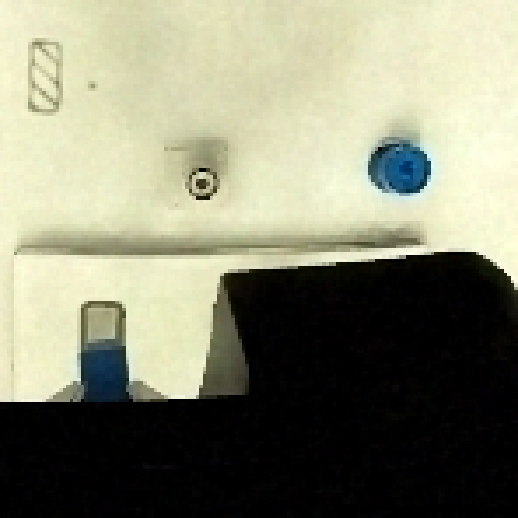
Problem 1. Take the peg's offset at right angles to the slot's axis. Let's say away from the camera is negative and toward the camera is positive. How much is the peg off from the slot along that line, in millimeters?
+4.5 mm
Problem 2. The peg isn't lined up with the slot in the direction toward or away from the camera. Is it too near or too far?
Too near
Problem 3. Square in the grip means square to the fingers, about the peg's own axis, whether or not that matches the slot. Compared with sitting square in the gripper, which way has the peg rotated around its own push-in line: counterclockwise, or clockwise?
It has rotated counterclockwise, by 6 degrees.
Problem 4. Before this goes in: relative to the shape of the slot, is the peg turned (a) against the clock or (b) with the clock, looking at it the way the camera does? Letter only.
a
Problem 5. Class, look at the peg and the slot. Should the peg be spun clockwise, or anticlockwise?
clockwise
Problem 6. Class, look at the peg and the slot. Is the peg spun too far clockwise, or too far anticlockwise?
anticlockwise
